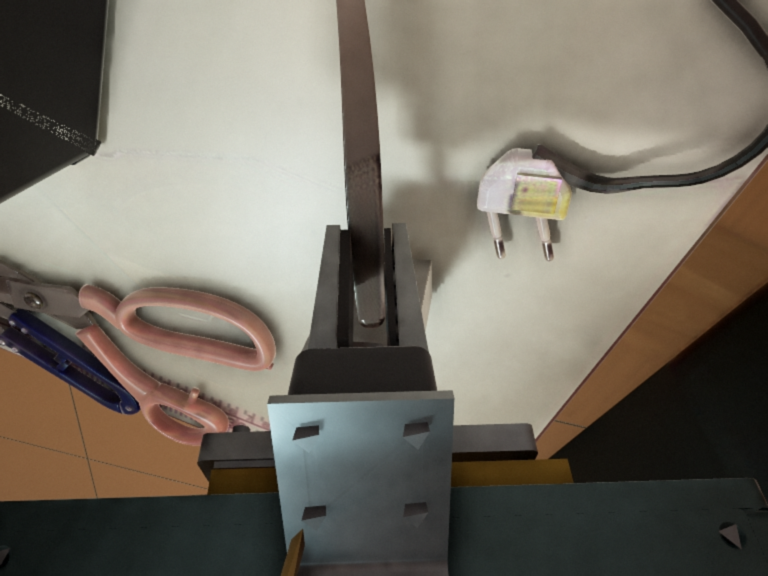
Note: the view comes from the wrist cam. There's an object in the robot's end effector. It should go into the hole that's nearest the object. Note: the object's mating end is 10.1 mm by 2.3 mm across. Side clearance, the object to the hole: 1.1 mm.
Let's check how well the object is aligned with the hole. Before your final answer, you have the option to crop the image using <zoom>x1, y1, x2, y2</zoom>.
<zoom>290, 240, 430, 380</zoom>
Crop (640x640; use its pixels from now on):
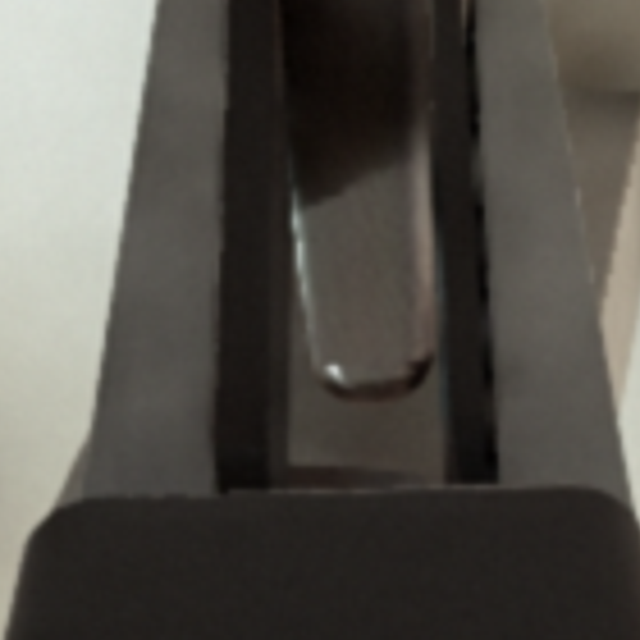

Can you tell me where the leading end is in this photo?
[375, 406]

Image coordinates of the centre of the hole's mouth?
[343, 486]

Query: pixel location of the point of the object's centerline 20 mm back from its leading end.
[357, 179]

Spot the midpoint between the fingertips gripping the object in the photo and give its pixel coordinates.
[353, 61]

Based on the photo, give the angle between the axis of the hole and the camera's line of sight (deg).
52

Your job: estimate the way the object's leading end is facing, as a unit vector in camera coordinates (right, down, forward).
[0.05, 0.85, 0.52]

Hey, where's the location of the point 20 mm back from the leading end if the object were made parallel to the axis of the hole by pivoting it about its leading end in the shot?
[356, 182]

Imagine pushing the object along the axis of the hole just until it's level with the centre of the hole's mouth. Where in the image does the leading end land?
[377, 433]

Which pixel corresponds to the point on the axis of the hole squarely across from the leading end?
[340, 459]

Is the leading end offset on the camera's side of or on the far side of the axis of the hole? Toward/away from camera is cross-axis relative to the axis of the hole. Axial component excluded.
Far side

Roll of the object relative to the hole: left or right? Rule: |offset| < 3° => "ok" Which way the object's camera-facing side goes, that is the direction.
Right

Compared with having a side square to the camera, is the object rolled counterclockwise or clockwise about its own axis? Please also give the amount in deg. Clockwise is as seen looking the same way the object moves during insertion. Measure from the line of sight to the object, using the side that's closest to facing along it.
2° clockwise

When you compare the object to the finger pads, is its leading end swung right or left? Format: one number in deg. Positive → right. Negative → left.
+2

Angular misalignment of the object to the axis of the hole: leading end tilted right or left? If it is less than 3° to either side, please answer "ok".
ok

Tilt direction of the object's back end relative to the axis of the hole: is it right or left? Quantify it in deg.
0°
